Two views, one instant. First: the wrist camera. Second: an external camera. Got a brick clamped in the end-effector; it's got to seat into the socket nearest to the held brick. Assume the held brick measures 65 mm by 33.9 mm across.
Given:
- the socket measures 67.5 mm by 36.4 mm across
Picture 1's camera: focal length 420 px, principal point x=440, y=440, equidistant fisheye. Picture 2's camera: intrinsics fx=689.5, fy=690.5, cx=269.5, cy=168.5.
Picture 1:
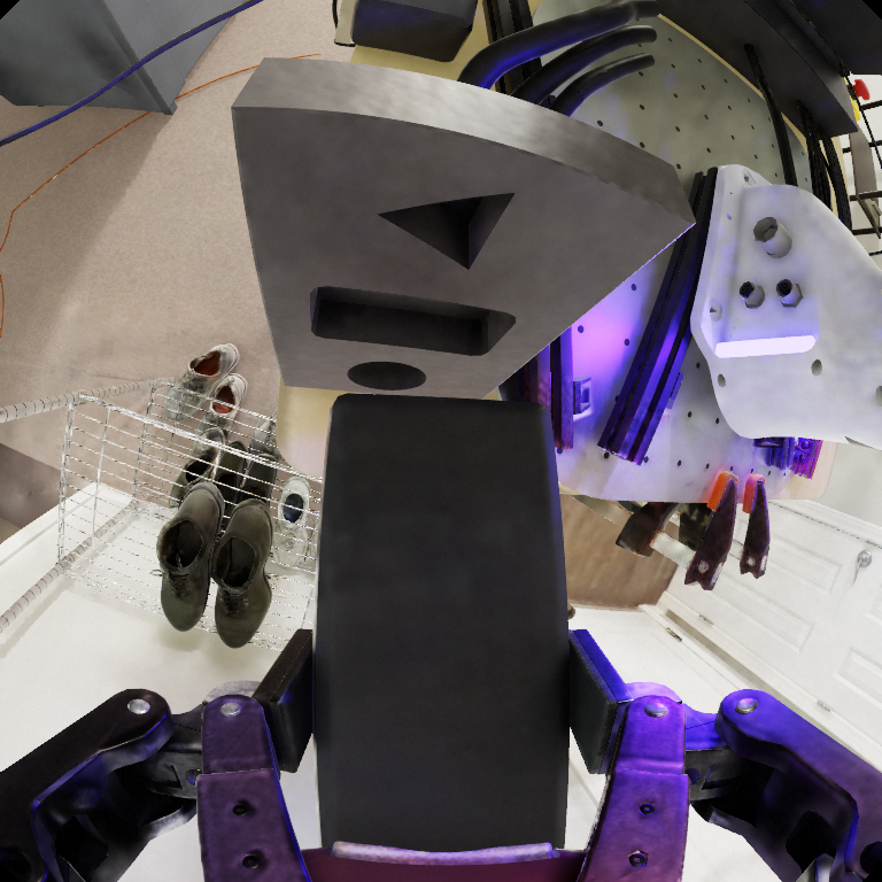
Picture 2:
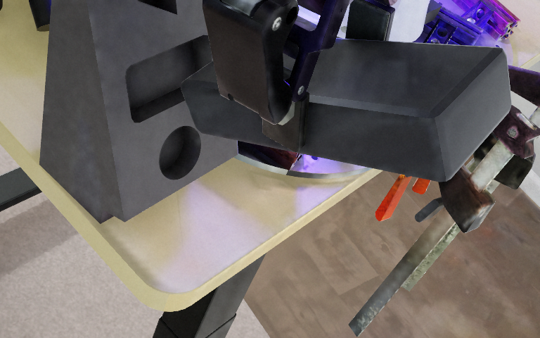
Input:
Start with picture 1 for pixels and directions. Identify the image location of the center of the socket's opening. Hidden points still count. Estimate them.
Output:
x=409, y=324
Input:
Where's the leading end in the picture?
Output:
x=439, y=417
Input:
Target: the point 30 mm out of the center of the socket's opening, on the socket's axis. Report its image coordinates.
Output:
x=404, y=408
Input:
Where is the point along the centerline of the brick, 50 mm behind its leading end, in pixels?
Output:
x=439, y=578
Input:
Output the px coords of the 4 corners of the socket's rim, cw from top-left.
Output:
x=309, y=284, x=522, y=315, x=483, y=357, x=311, y=337
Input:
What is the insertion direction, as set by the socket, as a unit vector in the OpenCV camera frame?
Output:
[0.02, -0.98, 0.22]
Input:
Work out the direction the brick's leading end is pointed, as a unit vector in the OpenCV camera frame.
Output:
[0.00, -0.92, 0.40]
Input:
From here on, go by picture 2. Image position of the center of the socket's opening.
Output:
x=172, y=77
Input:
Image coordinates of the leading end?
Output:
x=223, y=81
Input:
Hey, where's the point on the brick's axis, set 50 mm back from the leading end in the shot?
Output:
x=287, y=89
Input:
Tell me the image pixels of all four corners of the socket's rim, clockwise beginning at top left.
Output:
x=123, y=68, x=209, y=32, x=213, y=86, x=132, y=126
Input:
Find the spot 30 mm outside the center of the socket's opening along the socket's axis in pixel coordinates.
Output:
x=207, y=91
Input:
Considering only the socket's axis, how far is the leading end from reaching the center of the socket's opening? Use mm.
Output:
32.6 mm
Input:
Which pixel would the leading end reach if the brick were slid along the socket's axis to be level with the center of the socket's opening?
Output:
x=184, y=67
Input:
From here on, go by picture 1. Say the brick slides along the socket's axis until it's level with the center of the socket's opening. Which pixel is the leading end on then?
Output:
x=441, y=325
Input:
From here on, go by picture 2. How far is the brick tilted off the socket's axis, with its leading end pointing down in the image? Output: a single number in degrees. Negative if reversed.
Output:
8.2
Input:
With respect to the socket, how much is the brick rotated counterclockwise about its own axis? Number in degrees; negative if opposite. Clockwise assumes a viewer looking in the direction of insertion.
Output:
9.1
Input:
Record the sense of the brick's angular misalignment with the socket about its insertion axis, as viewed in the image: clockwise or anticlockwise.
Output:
anticlockwise
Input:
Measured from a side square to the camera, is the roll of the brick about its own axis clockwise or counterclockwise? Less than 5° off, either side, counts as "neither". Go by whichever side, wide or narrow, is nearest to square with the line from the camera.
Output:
counterclockwise
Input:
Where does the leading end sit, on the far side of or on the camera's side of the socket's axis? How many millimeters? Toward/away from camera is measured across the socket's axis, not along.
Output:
far side, 7.4 mm
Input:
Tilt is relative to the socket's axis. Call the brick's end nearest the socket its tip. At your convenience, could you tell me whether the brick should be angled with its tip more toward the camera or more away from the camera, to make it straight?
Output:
Toward
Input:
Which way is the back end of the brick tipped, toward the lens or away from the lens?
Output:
Toward the lens
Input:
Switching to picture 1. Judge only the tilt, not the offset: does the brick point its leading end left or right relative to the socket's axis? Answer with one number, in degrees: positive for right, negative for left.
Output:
-1.0
